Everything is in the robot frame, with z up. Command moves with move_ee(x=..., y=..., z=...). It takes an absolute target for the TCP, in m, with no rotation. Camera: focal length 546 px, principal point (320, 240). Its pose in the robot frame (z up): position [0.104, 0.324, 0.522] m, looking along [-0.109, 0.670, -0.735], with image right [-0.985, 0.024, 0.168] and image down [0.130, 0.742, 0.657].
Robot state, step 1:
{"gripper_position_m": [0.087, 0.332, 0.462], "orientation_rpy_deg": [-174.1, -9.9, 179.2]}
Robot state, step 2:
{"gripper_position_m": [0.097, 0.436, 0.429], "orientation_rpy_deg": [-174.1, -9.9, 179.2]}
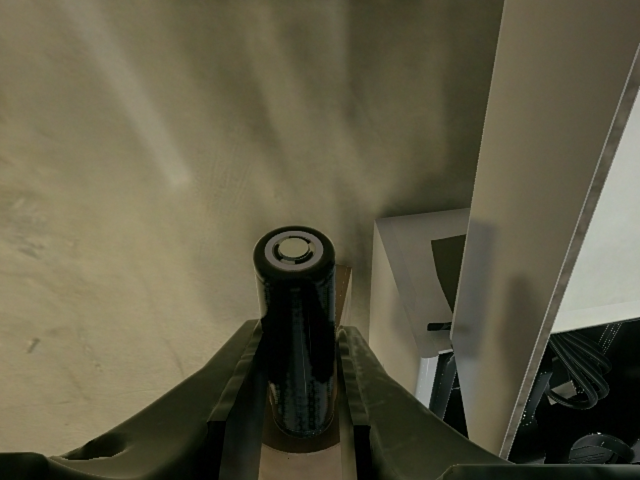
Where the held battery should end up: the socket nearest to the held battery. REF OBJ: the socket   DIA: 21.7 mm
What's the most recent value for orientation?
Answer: [-174.1, -9.9, 179.2]
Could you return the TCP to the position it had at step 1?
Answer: move_ee(x=0.087, y=0.332, z=0.462)
